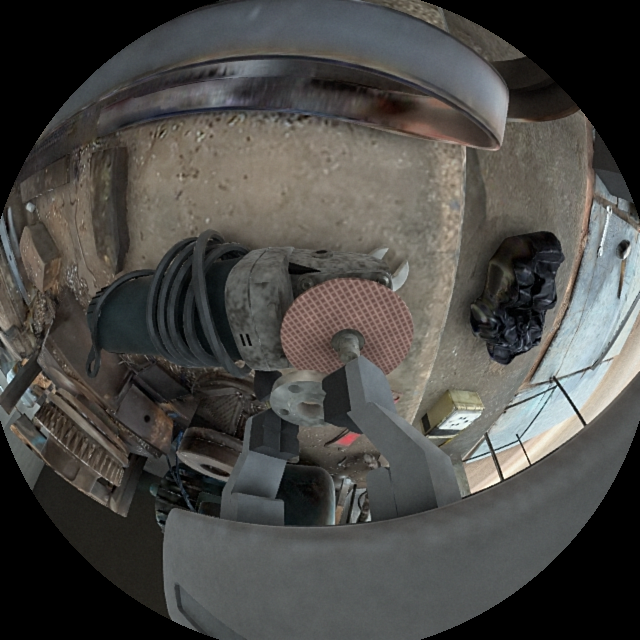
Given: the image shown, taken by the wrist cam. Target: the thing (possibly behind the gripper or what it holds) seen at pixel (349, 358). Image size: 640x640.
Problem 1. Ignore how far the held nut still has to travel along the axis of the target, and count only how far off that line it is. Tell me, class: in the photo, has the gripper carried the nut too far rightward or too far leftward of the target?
It has carried it too far leftward.
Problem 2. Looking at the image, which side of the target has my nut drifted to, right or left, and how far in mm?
Left, 15.3 mm
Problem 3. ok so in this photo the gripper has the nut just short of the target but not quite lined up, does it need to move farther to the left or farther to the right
farther to the right
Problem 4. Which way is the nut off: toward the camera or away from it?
Away from the camera, 3.4 mm.
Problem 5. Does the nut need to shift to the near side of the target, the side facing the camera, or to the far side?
near
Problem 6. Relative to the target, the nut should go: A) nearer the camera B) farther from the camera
A
